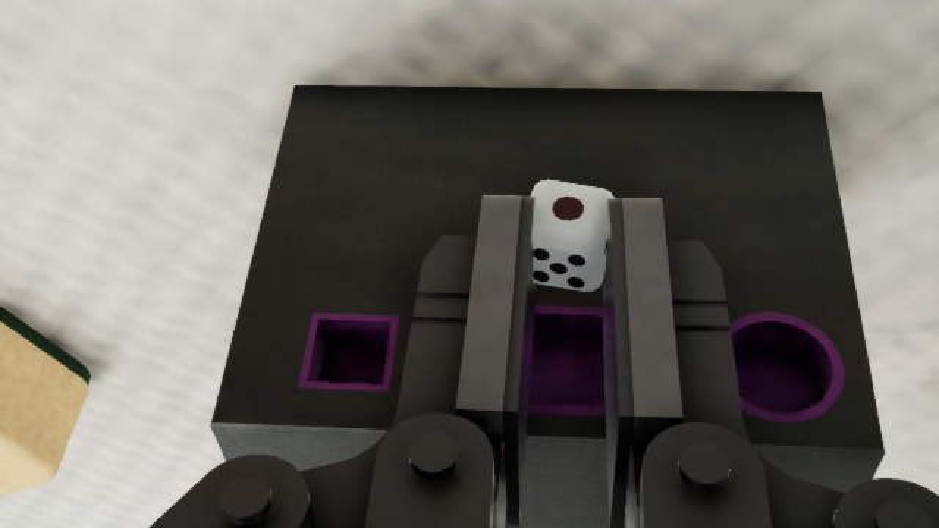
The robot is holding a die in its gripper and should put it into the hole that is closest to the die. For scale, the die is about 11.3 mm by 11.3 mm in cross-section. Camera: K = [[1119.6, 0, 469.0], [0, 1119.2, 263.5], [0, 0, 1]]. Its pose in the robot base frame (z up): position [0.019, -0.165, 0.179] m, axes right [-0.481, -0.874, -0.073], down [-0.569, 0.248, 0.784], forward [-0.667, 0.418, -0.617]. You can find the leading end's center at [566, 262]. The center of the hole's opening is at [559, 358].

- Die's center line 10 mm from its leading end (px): [567, 214]
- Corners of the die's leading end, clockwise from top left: [536, 225], [613, 238], [598, 300], [518, 285]
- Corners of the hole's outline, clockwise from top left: [508, 312], [613, 315], [614, 406], [503, 402]
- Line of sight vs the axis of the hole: 34°
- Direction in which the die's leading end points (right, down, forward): [0.05, 0.61, 0.79]
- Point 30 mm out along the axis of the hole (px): [563, 223]
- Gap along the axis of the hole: 16 mm
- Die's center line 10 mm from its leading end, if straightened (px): [568, 214]
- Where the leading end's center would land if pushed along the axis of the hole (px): [564, 327]
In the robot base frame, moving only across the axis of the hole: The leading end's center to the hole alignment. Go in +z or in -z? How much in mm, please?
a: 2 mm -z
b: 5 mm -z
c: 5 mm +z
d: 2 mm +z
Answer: c
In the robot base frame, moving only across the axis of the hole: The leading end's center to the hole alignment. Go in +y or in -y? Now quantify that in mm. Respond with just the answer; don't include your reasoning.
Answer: +y, 1 mm
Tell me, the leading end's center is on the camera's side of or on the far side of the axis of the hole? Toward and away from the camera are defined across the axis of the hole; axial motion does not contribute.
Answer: Far side
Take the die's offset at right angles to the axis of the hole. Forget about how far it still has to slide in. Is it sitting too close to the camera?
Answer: No
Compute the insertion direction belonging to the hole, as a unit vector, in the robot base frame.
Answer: [-0.90, 0.44, 0.00]
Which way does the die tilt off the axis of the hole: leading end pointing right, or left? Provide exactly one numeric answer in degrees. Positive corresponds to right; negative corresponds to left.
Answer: 0
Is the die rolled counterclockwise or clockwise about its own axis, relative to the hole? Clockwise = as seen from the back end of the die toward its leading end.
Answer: Clockwise
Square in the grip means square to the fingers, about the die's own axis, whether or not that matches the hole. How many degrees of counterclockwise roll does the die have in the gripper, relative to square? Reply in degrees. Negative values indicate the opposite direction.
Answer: -11
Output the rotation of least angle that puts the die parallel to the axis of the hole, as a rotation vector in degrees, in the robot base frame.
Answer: [0, 0, 0]
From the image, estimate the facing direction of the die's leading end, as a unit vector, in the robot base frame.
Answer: [-0.90, 0.43, -0.01]
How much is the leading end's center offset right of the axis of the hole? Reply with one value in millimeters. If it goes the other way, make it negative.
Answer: 1
